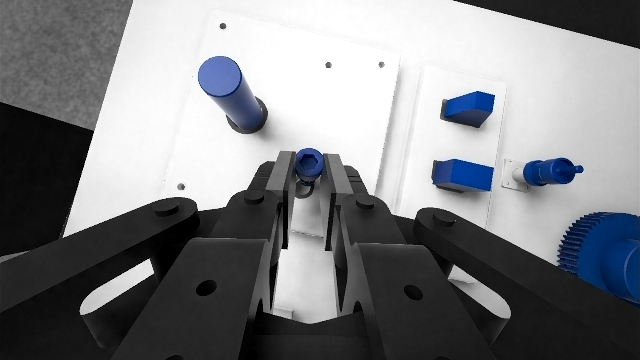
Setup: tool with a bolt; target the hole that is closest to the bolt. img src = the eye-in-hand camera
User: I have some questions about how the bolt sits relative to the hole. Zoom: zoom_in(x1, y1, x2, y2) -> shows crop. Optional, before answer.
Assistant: zoom_in(270, 130, 370, 230)
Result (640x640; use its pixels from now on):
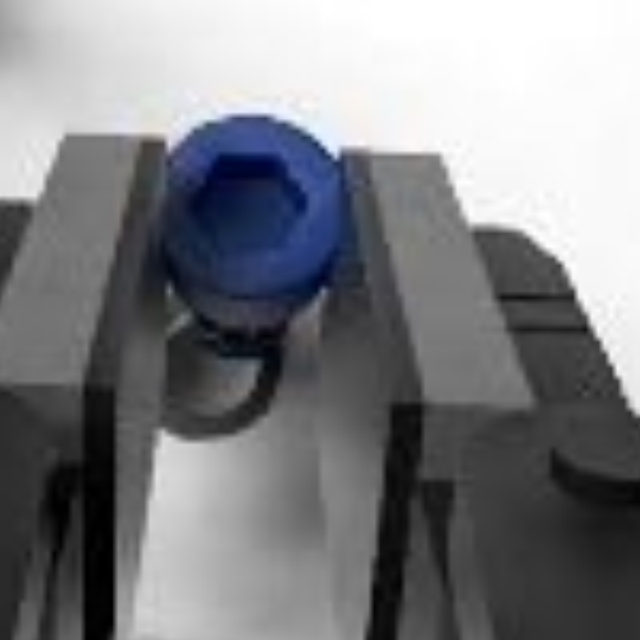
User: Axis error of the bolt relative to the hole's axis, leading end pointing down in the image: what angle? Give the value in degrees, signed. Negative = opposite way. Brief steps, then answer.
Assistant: Leading end at (240, 314)
20 mm back along its center line: (247, 242)
If it were straight, that would be at (243, 293)
The difference has a component of 51.4 px up in the image
At about 14.35 px/mm, that's 51.4 / 14.35 = 3.6 mm
Its rear end leans asin(3.6 / 20) = 10° that way, so its leading end points down in the image
So: 10
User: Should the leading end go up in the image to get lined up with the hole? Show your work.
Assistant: Leading end at (240, 314), hole at (206, 363)
Gap along the axis ≈ 1.9 mm
Pushed straight in, it lands at (240, 316)
Its miss has a component of 46.9 px up in the image
Scale that way ≈ 11.95 px/mm
Offset = 46.9 / 11.95 = 3.9 mm
So: no
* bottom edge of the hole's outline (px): (206, 416)
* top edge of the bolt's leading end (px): (240, 266)
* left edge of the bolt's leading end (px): (191, 314)
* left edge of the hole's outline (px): (153, 362)
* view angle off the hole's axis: 2°
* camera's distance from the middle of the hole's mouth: 12.5 cm
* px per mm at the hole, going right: 12.0
